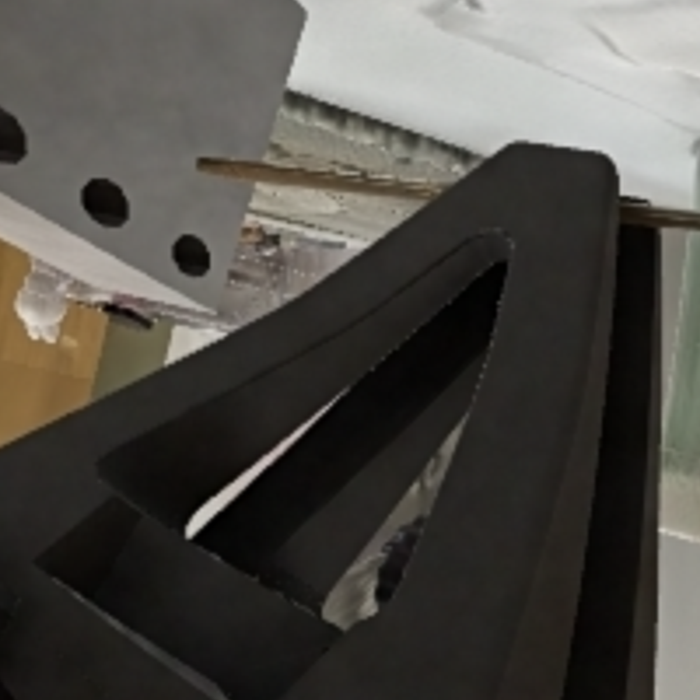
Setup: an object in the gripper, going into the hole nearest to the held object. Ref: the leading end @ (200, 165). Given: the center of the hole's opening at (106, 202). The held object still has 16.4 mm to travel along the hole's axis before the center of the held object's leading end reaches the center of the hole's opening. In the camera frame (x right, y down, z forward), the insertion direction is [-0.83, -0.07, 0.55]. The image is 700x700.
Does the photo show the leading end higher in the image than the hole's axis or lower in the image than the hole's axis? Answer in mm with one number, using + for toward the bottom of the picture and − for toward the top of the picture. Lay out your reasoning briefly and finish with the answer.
Leading end at (200, 165), hole at (106, 202)
Gap along the axis ≈ 16.4 mm
Pushed straight in, it lands at (119, 155)
Its miss has a component of 48.6 px toward the top of the picture
Scale that way ≈ 6.12 px/mm
Offset = 48.6 / 6.12 = 7.9 mm
Answer: -7.9

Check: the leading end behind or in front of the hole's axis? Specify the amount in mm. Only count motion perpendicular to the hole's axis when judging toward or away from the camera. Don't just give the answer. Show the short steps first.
Leading end at (200, 165), hole at (106, 202)
Gap along the axis ≈ 16.4 mm
Pushed straight in, it lands at (119, 155)
Its miss has a component of 6.7 px away from the viewer
Scale that way ≈ 3.94 px/mm
Offset = 6.7 / 3.94 = 1.7 mm
Answer: Behind, 1.7 mm

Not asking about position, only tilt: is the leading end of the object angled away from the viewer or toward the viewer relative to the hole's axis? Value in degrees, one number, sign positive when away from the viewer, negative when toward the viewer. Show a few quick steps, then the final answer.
If it were straight, the object would be seen about 55° from end-on
It's seen about 43° from end-on
Its tail end leans 55 - 43 = 12° toward the viewer, so its leading end points away from the viewer
Answer: 12
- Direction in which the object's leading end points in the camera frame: [-0.70, -0.05, 0.71]
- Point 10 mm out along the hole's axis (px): (154, 210)
